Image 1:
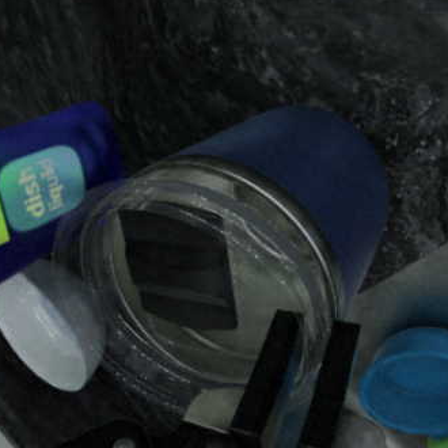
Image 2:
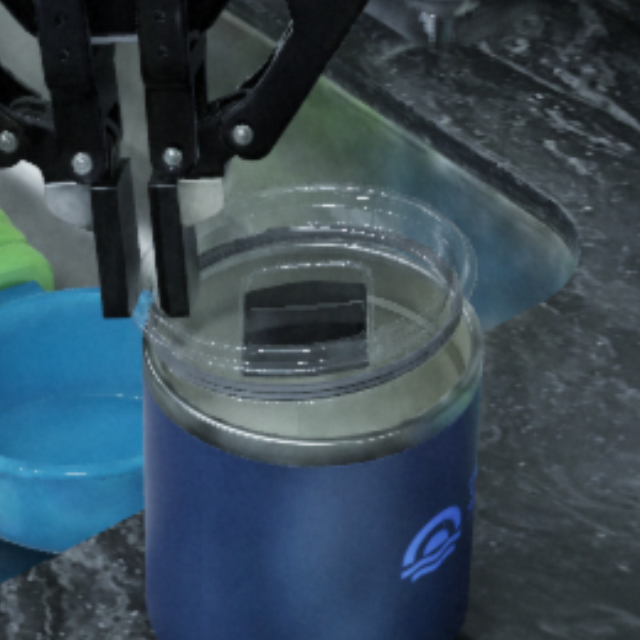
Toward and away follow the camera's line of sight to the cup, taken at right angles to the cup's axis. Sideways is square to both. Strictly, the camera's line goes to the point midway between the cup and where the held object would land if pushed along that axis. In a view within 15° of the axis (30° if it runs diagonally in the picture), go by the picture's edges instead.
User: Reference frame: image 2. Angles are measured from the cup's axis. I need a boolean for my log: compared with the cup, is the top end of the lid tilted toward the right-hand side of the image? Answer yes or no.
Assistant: no

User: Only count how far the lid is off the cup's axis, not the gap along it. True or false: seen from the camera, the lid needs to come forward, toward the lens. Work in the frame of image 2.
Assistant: False

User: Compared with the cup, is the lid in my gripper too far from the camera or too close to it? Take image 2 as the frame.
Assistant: It's too close to the camera.

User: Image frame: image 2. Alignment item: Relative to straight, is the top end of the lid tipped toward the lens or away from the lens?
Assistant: The top end is tipped 5° away from the lens.

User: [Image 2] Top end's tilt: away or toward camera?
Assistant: away

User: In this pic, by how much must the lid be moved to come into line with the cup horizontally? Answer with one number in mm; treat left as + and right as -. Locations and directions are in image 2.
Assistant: -1.7 mm
